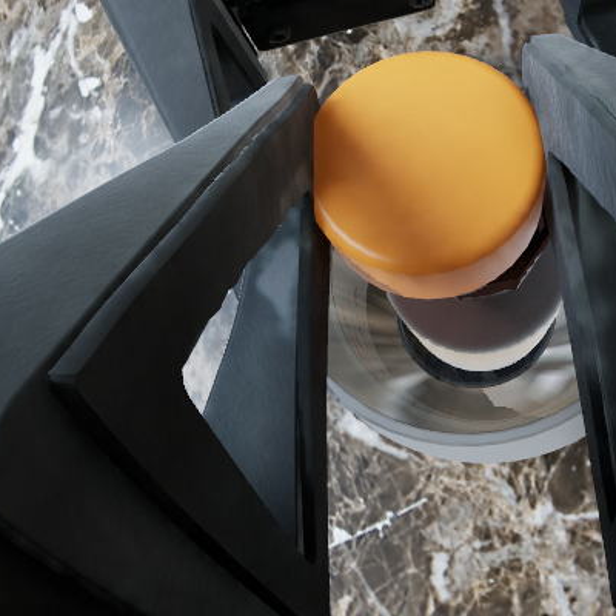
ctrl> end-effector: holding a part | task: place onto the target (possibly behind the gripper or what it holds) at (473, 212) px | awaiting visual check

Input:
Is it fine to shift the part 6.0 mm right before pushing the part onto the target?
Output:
No. Tilt the part's rear end 4 deg to the near side, pivoting on its leading end. Then make that move, and guide it straight on.
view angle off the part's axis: 24 deg
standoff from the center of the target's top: 16.5 mm
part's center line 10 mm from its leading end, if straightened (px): (425, 167)
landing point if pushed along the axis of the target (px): (439, 222)
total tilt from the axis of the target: 4 deg
